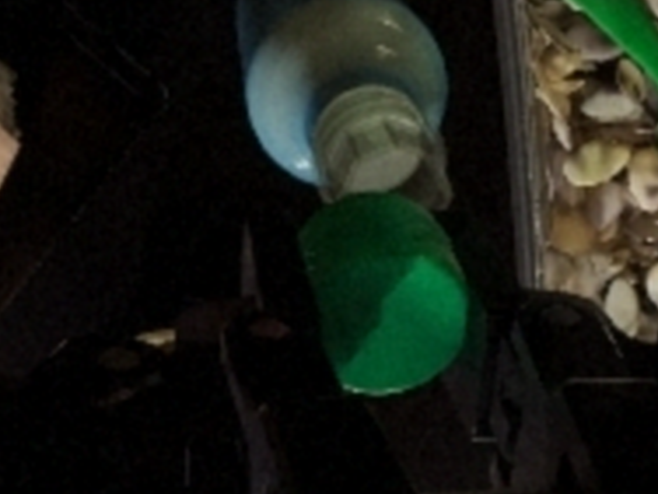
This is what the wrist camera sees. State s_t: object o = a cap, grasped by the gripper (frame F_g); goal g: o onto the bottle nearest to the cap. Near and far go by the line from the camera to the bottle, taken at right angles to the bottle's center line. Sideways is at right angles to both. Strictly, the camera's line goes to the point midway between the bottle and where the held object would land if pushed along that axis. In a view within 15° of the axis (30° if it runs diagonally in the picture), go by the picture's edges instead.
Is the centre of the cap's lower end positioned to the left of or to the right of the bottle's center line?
Left
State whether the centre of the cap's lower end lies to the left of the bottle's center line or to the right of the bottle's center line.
Left
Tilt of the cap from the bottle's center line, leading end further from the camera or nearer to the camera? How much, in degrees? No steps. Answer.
Nearer, 5 deg
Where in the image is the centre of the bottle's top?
[395, 197]
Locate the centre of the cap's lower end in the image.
[367, 262]
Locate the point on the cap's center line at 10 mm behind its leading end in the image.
[378, 295]
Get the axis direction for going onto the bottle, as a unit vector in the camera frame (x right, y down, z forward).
[0.00, -0.34, 0.94]
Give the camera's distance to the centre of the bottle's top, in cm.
18.5 cm
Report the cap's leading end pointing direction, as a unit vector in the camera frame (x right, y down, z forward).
[-0.04, -0.41, 0.91]
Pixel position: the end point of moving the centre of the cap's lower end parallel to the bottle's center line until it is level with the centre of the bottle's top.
[350, 210]
